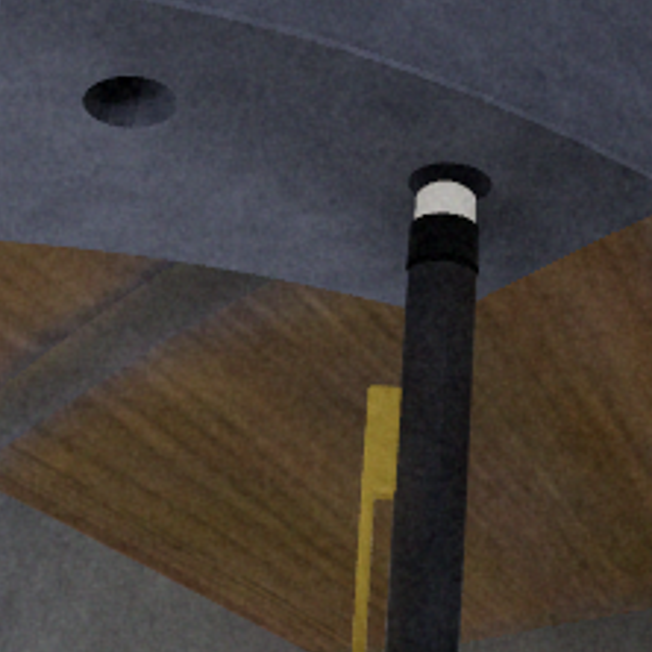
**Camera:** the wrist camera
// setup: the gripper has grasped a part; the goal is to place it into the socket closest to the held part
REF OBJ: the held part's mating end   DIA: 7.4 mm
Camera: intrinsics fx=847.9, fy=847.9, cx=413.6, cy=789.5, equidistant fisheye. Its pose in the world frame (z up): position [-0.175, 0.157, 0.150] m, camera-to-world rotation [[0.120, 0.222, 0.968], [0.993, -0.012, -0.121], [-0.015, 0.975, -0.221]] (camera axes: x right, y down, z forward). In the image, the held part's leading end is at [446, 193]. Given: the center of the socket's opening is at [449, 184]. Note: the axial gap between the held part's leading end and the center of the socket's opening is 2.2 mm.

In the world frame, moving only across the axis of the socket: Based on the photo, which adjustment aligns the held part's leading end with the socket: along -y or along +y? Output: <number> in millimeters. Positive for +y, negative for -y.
0

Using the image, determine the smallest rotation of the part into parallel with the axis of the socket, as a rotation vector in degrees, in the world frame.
[0, 3, 0]

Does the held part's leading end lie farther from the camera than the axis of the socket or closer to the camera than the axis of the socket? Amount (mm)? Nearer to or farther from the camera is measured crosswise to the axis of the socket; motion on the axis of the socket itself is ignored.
Closer, 2 mm

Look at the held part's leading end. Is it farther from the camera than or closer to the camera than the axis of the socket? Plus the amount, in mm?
Closer, 2 mm

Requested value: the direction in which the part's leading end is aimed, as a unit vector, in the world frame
[-0.32, 0.08, -0.94]

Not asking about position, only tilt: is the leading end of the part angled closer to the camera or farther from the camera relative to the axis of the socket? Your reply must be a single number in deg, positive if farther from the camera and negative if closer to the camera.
3

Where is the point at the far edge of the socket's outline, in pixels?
[448, 203]

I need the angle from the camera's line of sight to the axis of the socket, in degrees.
58°

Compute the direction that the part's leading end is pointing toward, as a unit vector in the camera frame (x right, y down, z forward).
[0.05, -0.99, -0.11]

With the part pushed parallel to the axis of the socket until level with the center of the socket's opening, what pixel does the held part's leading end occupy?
[447, 176]

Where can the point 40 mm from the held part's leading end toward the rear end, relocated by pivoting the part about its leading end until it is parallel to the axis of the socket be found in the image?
[430, 550]
